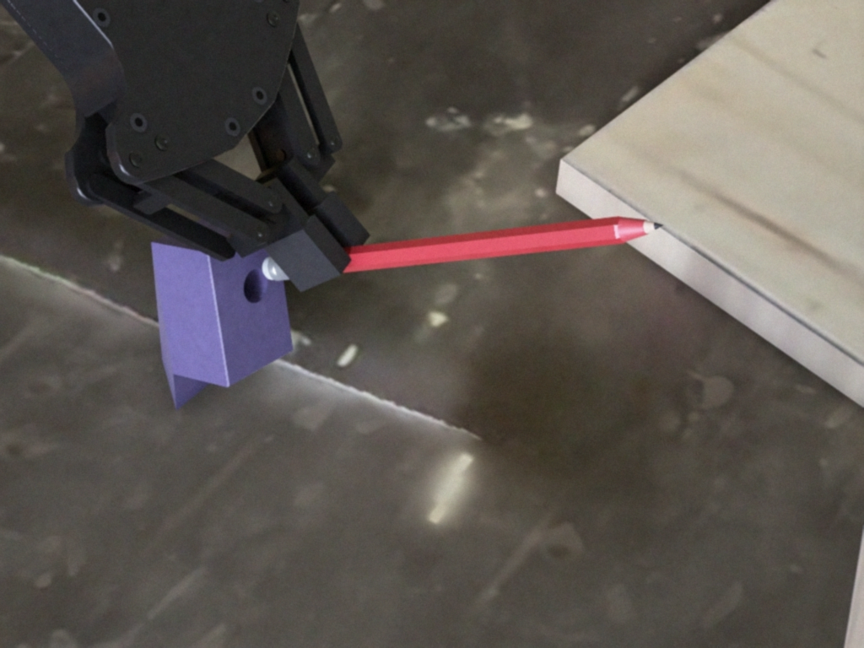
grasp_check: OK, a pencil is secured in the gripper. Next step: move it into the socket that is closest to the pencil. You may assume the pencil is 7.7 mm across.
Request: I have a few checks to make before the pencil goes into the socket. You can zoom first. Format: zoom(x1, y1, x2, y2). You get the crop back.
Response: zoom(190, 180, 340, 330)
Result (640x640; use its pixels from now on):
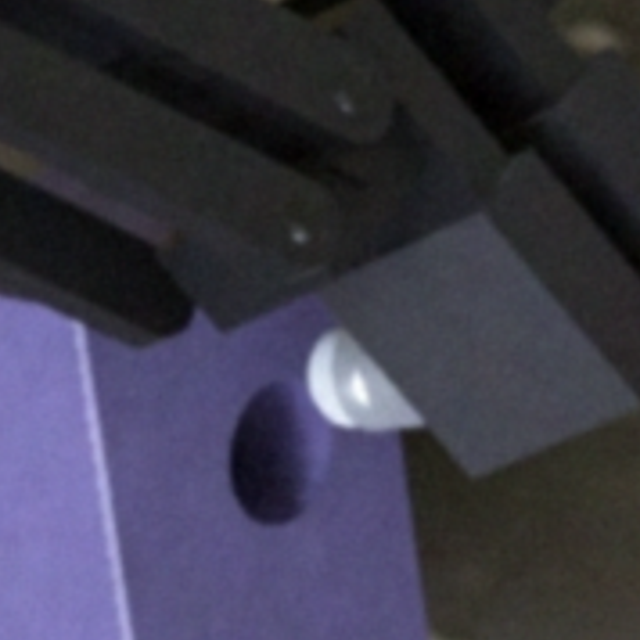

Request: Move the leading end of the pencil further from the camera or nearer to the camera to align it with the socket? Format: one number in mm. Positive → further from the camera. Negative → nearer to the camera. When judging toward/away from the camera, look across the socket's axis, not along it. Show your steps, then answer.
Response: Leading end at (333, 377), socket at (280, 452)
Gap along the axis ≈ 7.4 mm
Pushed straight in, it lands at (253, 362)
Its miss has a component of 43.6 px nearer to the camera
Scale that way ≈ 9.81 px/mm
Offset = 43.6 / 9.81 = 4.4 mm
=> 4.4

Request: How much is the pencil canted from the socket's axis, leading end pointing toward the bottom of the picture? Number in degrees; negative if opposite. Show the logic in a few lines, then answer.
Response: Leading end at (333, 377)
10 mm back along its center line: (446, 365)
If it were straight, that would be at (443, 398)
The difference has a component of 33.2 px toward the top of the picture
At about 14.89 px/mm, that's 33.2 / 14.89 = 2.2 mm
Its rear end leans asin(2.2 / 10) = 13° that way, so its leading end points toward the bottom of the picture
=> 13

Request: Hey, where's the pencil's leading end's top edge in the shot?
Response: (334, 328)

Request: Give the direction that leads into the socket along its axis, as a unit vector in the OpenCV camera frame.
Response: [-0.79, -0.16, 0.60]

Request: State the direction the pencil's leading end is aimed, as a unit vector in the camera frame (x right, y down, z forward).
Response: [-0.81, 0.07, 0.59]

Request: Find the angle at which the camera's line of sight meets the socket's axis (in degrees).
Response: 48 degrees

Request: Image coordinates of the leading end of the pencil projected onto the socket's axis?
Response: (360, 468)

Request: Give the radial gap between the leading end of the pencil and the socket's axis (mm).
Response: 7.2 mm
